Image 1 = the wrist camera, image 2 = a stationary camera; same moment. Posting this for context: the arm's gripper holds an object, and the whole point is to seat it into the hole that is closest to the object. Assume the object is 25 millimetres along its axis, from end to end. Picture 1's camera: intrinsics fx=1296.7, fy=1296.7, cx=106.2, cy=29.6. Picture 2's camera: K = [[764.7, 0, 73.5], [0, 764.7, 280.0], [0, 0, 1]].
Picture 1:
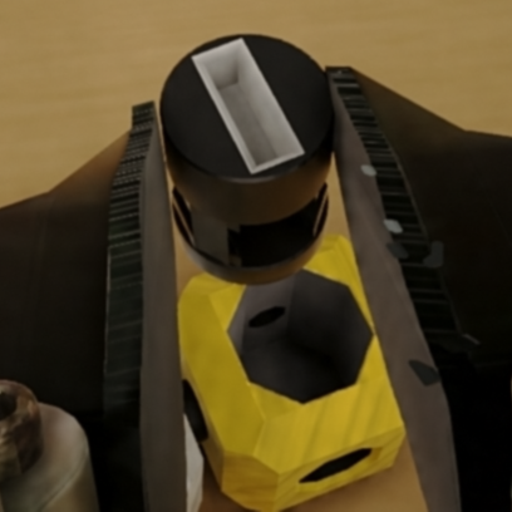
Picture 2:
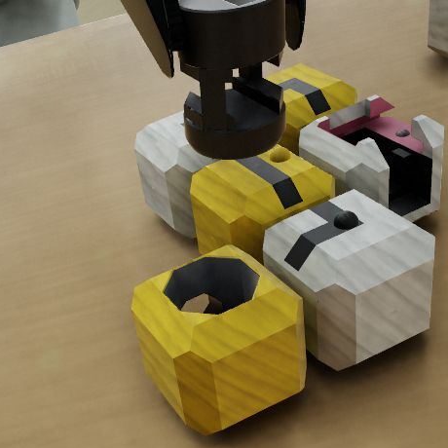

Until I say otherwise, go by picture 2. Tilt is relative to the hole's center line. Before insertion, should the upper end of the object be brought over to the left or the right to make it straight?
left

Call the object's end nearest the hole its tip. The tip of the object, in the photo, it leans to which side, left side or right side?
left

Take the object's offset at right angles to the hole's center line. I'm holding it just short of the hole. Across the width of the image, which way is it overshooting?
To the right.

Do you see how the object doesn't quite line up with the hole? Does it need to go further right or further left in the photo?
It needs to go further left.

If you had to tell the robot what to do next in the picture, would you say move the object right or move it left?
I'd say move it left.
